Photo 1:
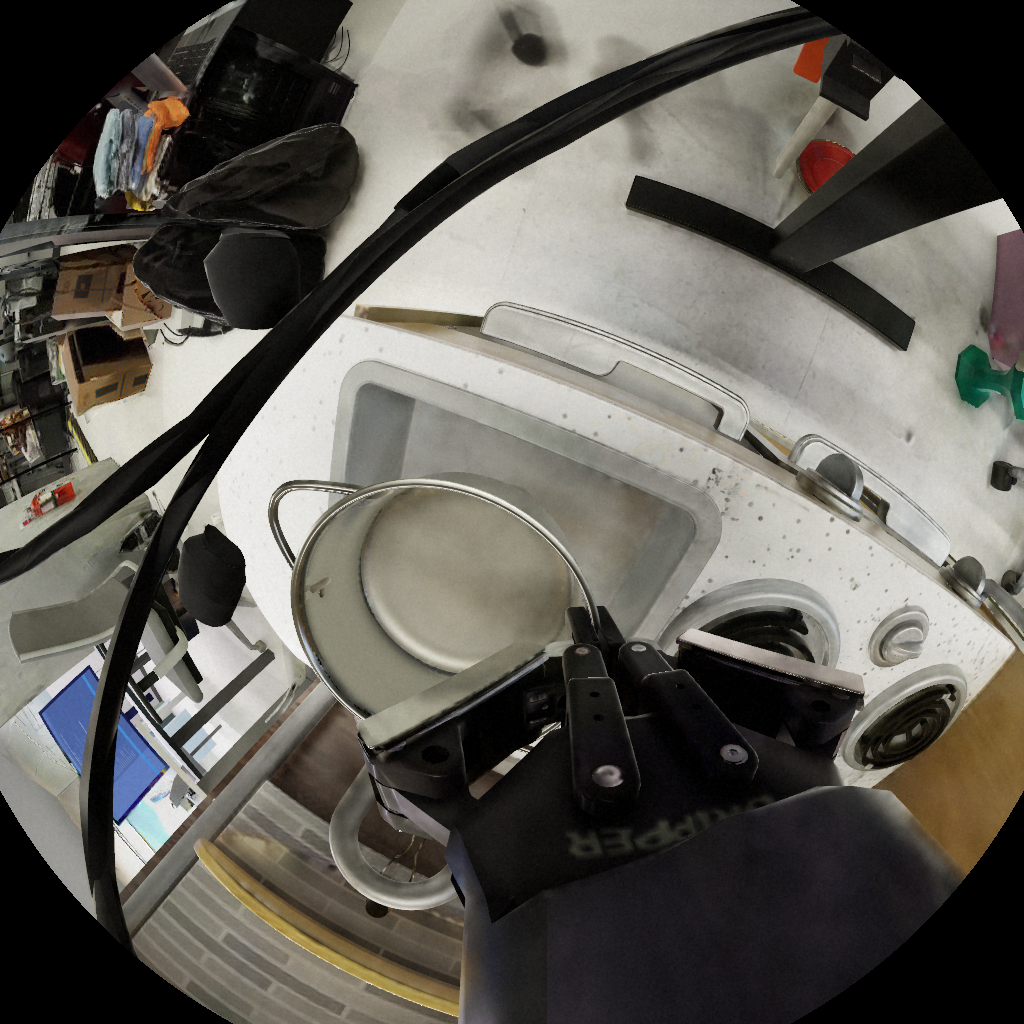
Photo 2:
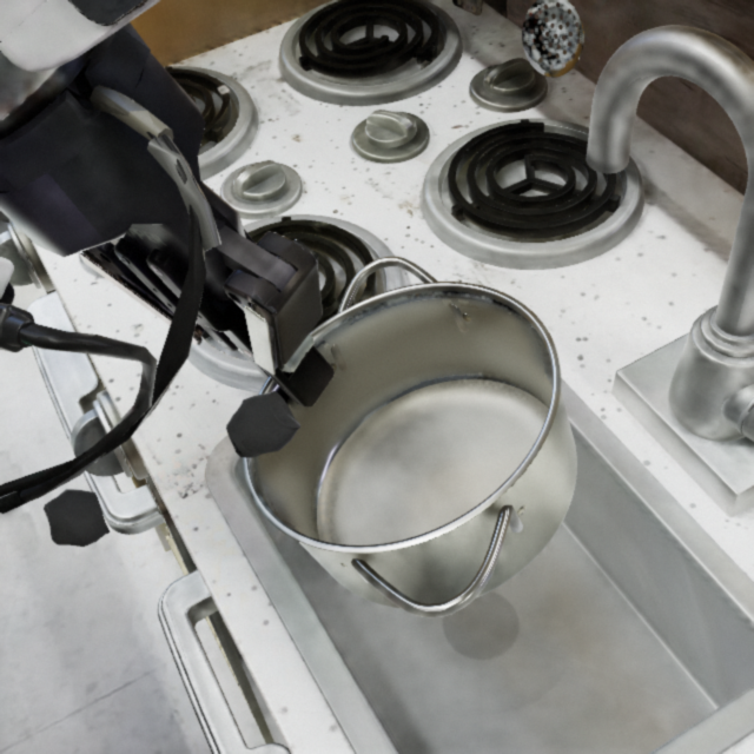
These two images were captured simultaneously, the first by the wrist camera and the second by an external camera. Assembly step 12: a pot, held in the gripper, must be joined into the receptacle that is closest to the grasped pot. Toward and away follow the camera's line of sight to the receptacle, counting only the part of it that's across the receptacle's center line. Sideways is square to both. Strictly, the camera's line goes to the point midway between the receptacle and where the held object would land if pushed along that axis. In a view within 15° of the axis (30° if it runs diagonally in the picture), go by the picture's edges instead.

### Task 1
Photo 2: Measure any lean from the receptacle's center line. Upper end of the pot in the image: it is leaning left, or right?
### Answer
left

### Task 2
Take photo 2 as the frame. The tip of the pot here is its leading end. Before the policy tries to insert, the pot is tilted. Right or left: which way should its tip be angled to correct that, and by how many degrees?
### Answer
Left, 16.2 degrees

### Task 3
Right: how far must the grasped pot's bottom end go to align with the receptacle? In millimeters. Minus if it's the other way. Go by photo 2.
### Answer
14.5

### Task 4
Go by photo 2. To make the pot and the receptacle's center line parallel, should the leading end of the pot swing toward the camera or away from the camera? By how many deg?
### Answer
away, 1.2°

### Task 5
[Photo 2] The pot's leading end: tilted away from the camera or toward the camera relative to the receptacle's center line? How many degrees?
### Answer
toward, 1.2°
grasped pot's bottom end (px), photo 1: (464, 581)
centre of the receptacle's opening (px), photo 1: (480, 550)
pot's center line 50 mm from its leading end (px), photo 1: (439, 630)
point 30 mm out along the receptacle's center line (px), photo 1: (460, 574)
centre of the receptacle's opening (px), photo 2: (479, 552)
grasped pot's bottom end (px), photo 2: (443, 491)
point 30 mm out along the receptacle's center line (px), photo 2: (478, 516)
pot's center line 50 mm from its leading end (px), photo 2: (403, 421)
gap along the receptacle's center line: 48.5 mm
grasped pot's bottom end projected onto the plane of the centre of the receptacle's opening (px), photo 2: (447, 551)
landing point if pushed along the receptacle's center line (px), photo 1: (496, 540)

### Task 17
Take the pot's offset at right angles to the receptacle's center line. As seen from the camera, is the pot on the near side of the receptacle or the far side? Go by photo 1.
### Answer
near
